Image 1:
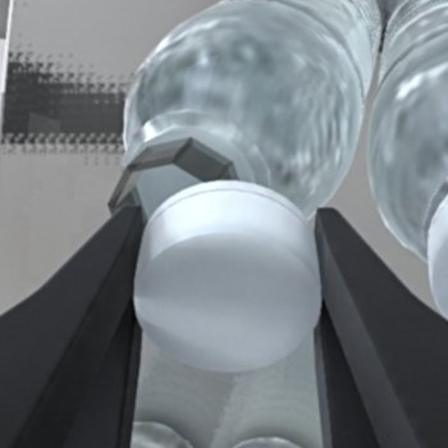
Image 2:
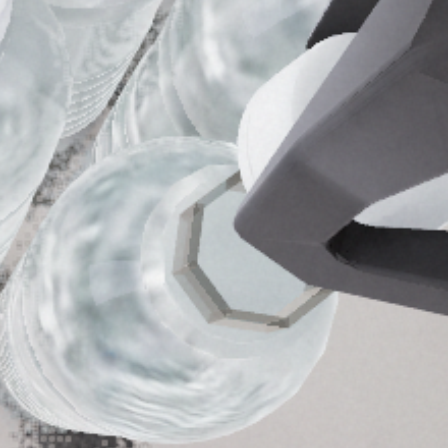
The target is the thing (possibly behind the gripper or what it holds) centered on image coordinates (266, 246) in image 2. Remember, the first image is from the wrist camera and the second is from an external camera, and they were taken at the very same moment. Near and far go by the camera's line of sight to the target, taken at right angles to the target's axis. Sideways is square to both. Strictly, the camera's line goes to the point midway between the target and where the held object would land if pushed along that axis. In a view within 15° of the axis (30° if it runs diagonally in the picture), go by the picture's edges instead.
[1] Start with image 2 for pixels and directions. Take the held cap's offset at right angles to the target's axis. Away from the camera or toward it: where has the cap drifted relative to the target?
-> Away from it

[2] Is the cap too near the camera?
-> No

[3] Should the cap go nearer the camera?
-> Yes

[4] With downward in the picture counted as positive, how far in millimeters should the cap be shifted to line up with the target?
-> +5.4 mm

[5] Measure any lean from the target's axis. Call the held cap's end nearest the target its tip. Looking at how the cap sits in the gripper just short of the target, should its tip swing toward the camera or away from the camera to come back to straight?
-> Its tip should swing 15.1° away from the camera.

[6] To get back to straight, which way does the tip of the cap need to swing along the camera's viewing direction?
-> Away from the camera

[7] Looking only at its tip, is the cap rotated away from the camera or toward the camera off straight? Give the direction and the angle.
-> Toward the camera, 15.1°
